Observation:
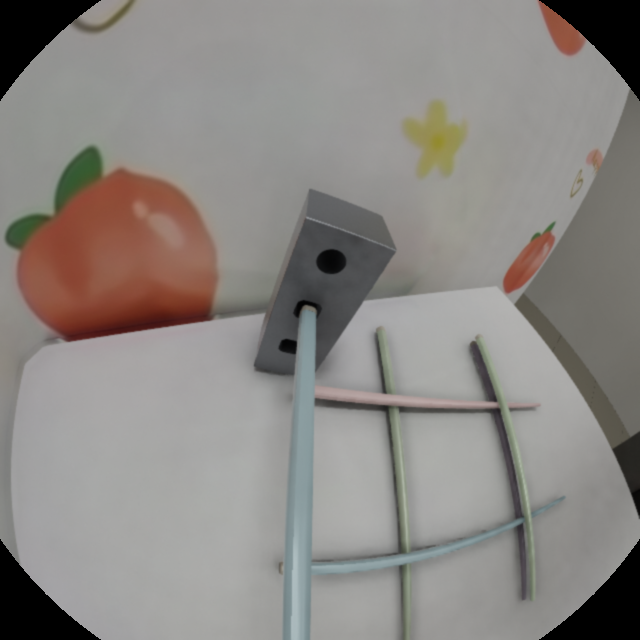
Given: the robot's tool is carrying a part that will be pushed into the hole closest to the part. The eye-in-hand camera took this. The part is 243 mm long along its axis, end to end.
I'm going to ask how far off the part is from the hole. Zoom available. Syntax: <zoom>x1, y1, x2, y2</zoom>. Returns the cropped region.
<zoom>250, 270, 360, 380</zoom>
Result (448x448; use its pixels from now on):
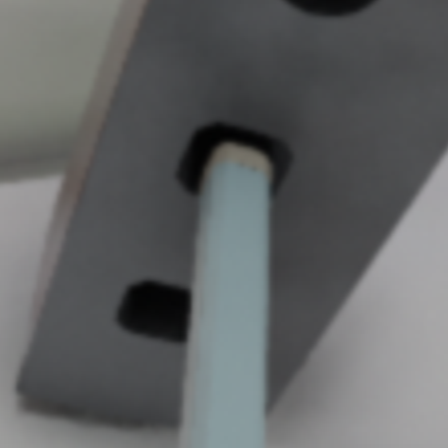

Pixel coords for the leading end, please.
(236, 166)

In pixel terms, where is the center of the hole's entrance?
(234, 166)

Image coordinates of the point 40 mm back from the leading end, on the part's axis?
(222, 431)

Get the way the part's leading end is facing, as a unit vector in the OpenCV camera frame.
[0.00, -0.60, 0.80]

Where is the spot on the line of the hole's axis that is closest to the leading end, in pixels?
(232, 195)

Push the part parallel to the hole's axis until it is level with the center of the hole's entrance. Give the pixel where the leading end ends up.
(238, 138)

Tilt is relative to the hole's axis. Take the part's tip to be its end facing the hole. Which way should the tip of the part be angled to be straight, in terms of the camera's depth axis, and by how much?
Toward the camera, 10°

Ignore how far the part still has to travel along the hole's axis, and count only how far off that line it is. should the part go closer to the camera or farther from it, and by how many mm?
farther from the camera, 4.8 mm
